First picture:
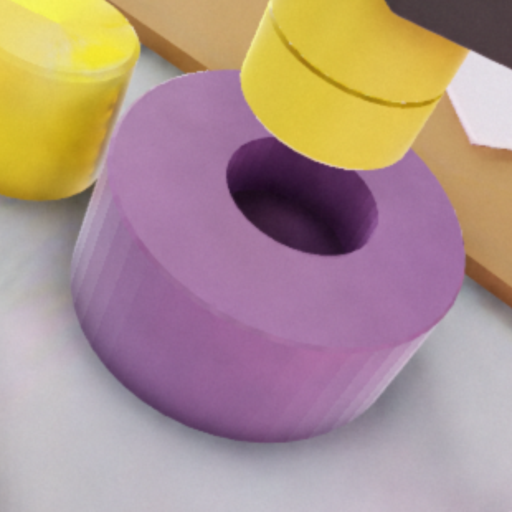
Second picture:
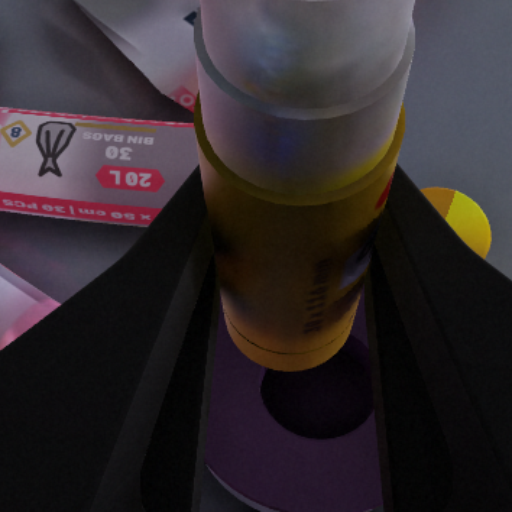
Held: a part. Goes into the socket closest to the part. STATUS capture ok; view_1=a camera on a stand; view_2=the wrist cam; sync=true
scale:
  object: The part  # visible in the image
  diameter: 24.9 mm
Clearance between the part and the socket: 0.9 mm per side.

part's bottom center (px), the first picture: (327, 107)
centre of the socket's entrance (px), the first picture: (305, 193)
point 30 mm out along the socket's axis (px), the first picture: (382, 56)
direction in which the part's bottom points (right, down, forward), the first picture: [-0.48, 0.64, 0.60]
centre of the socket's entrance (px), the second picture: (320, 381)
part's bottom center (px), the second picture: (289, 312)
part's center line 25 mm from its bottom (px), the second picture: (291, 261)
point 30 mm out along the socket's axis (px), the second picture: (330, 344)
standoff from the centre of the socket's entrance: 24.7 mm
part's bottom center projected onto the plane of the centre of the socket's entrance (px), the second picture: (286, 347)
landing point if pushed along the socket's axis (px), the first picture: (266, 222)
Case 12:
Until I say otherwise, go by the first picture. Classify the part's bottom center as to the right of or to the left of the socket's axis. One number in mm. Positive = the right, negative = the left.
-3.3
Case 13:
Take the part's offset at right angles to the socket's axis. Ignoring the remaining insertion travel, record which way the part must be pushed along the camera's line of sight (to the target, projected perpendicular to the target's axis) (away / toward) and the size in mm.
Away, 10.5 mm
